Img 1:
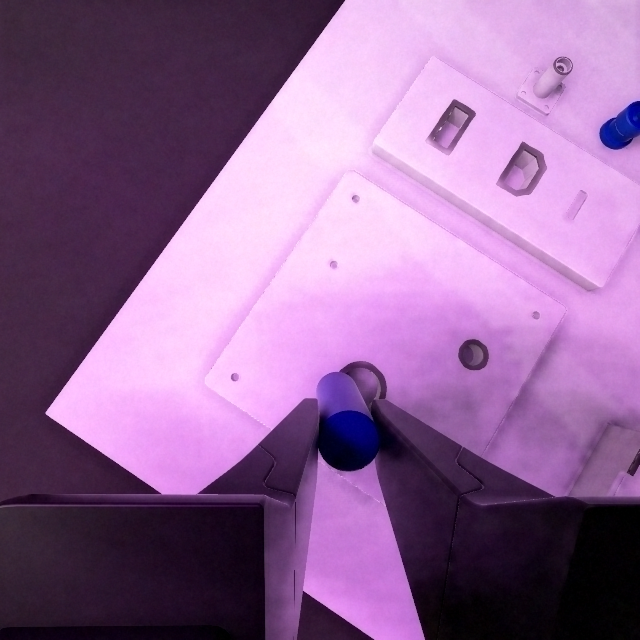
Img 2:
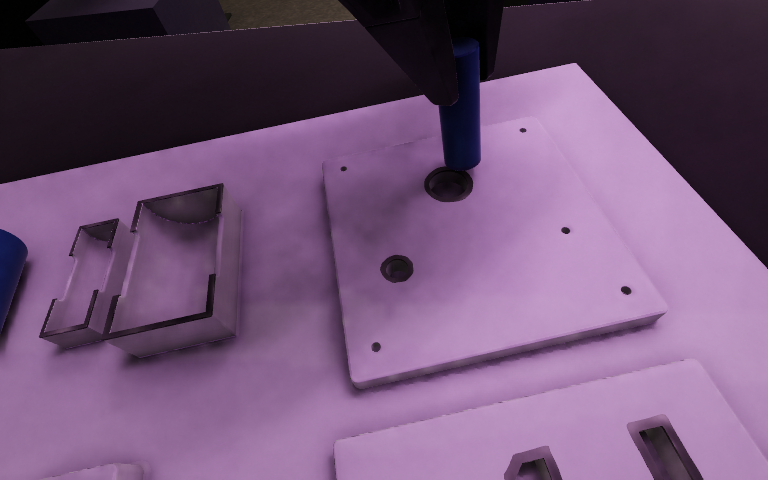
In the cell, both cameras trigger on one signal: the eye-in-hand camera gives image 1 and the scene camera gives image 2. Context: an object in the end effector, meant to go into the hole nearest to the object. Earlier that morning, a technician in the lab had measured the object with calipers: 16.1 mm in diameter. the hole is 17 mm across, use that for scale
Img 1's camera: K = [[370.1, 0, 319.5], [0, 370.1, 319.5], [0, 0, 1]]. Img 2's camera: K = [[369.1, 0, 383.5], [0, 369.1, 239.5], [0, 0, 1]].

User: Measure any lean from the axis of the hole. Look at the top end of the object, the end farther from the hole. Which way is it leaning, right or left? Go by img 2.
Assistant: Left

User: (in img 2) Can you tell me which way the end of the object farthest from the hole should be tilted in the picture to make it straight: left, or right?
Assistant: Right

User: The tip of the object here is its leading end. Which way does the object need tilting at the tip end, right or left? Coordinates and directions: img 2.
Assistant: Left

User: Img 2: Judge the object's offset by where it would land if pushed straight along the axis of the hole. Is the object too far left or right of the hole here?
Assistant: right

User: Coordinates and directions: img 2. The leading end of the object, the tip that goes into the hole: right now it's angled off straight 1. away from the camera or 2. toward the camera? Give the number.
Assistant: 2

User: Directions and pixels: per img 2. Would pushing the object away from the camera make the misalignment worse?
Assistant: Yes
